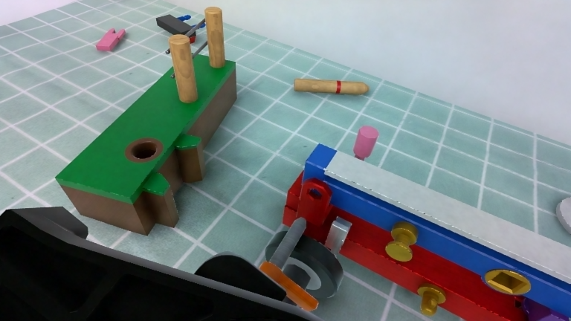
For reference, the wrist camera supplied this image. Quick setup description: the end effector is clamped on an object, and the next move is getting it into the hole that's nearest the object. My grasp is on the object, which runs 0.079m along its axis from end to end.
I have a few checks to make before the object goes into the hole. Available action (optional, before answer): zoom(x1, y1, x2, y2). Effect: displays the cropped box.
zoom(250, 170, 350, 270)
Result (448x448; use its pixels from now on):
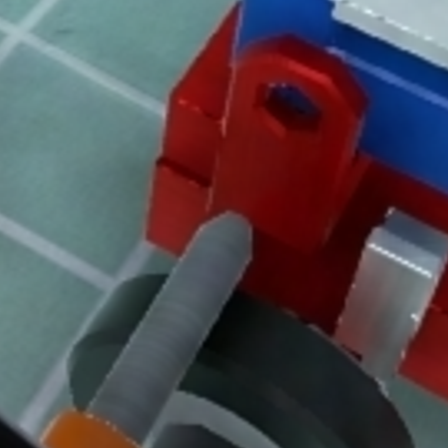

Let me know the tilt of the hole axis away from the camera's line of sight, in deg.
52 deg

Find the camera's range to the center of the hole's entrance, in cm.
19.2 cm

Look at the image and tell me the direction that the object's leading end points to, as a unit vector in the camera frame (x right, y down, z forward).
[0.47, -0.59, 0.66]

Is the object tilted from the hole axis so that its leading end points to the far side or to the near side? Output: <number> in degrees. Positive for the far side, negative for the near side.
+1

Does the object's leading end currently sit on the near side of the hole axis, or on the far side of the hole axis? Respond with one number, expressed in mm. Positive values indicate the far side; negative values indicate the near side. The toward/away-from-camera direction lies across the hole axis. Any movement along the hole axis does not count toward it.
+10.0

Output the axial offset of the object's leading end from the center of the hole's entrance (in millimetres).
13.1 mm

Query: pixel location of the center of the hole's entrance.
(289, 113)

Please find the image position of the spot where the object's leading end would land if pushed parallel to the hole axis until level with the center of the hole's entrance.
(278, 156)
